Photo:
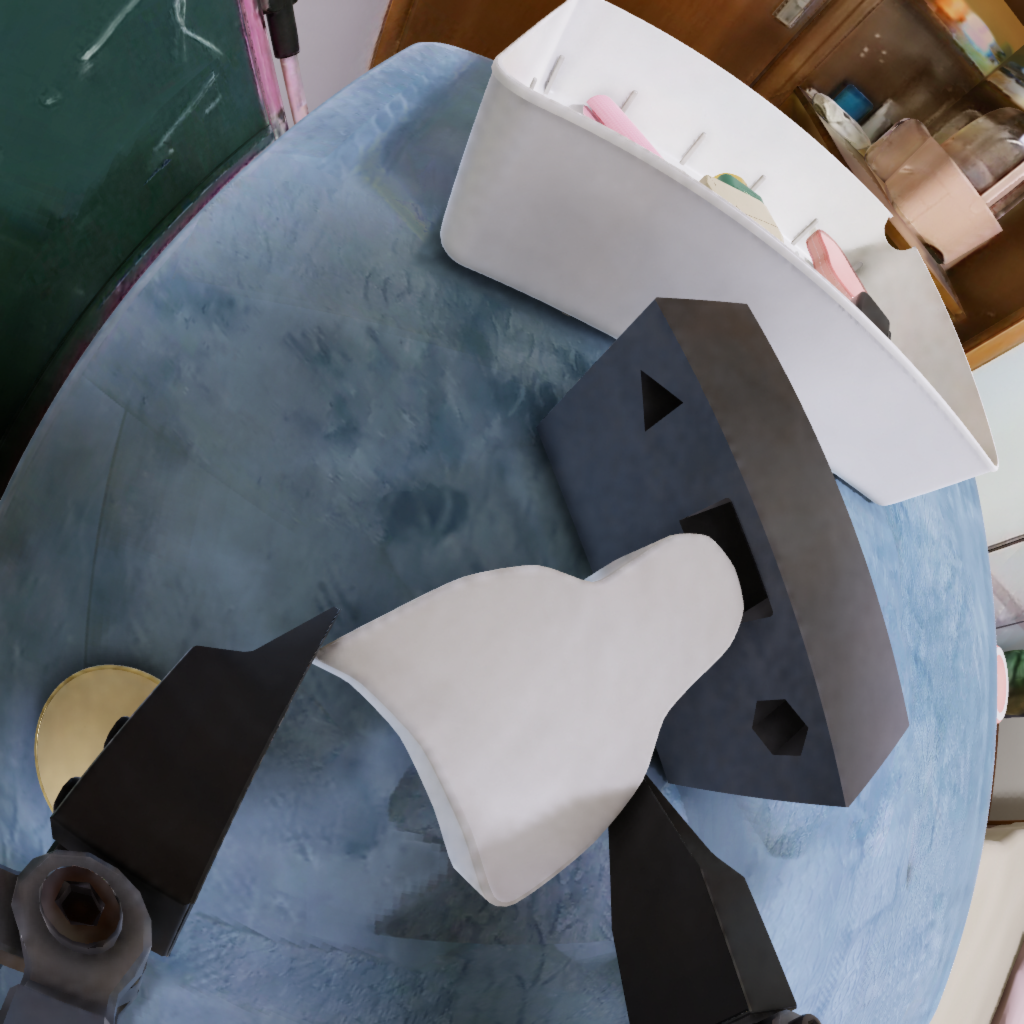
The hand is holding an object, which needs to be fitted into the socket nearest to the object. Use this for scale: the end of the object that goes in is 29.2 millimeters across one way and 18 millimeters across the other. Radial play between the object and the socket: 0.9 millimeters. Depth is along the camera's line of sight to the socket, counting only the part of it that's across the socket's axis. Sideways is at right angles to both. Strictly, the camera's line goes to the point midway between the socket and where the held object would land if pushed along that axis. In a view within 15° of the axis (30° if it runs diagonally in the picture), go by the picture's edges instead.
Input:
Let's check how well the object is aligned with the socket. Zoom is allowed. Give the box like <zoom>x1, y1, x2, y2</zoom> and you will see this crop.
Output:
<zoom>260, 280, 840, 860</zoom>
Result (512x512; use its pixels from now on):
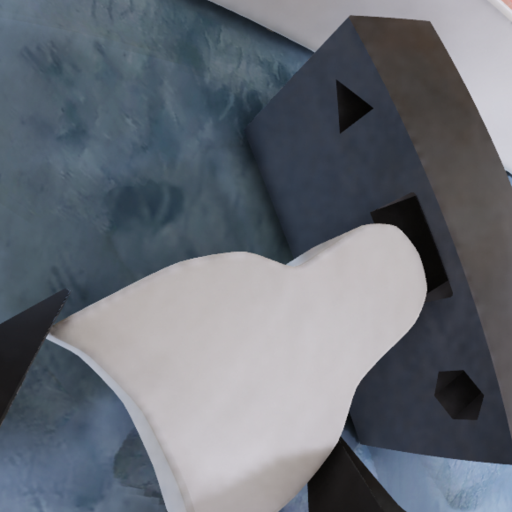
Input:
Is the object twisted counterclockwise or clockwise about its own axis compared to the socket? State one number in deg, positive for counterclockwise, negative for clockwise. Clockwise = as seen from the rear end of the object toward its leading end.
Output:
0
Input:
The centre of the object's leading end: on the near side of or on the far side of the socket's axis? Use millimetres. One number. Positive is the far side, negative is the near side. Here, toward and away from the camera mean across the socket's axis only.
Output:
0
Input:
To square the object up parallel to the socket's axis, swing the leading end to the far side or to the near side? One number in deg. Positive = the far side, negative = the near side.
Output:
-1
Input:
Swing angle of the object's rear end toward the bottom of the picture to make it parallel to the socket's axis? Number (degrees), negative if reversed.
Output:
-8
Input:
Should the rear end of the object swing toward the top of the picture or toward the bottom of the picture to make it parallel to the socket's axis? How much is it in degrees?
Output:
up, 8°
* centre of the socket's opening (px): (410, 252)
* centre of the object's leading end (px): (396, 259)
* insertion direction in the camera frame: [0.86, -0.23, 0.45]
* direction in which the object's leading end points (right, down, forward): [0.79, -0.35, 0.50]
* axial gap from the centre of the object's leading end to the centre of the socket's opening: 7 mm
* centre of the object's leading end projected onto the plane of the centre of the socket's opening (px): (411, 252)
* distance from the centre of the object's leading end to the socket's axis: 0 mm
